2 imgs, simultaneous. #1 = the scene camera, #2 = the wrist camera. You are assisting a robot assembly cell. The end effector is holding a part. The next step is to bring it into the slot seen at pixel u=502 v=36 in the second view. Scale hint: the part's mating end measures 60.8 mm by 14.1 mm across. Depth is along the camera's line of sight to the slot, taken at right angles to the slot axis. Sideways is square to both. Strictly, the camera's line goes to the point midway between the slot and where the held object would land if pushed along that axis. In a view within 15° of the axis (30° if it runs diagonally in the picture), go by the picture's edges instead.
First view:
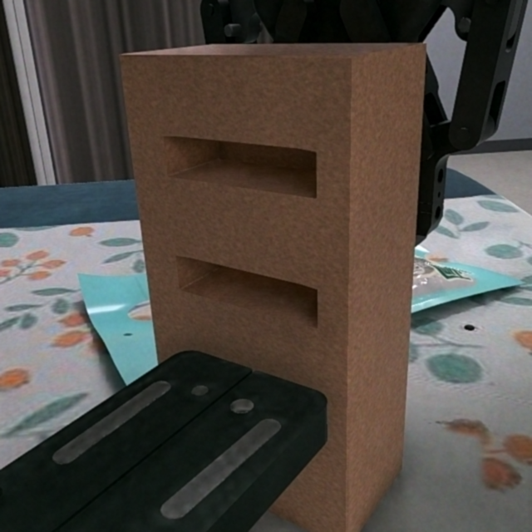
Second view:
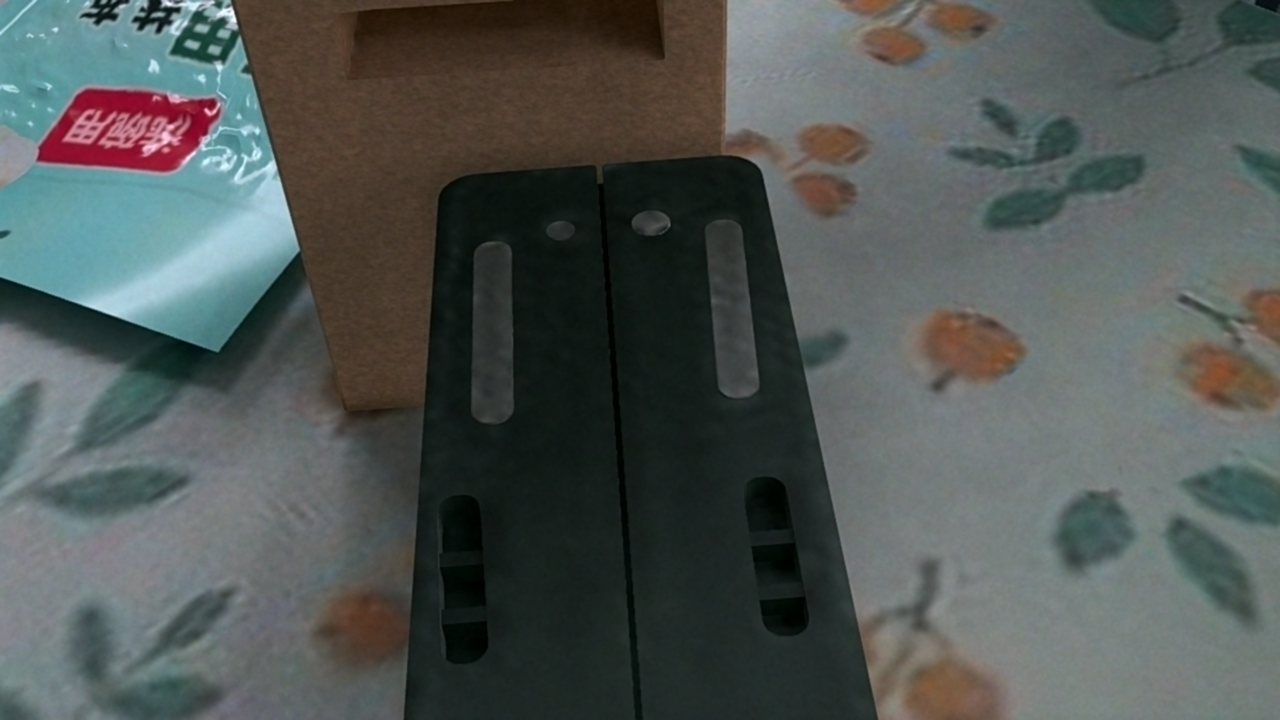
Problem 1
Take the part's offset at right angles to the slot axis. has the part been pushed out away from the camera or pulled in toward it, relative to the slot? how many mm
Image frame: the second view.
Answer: pushed out away from the camera, 24.4 mm

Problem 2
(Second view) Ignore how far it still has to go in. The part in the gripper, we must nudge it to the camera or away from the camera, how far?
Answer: To the camera, 24.4 mm.

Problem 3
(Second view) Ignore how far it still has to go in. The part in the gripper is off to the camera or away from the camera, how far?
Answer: Away from the camera, 24.4 mm.

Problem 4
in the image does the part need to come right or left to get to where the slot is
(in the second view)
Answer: left

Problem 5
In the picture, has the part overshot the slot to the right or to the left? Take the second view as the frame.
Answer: It has overshot to the right.

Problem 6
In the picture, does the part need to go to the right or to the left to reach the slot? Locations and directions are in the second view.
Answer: It needs to go to the left.
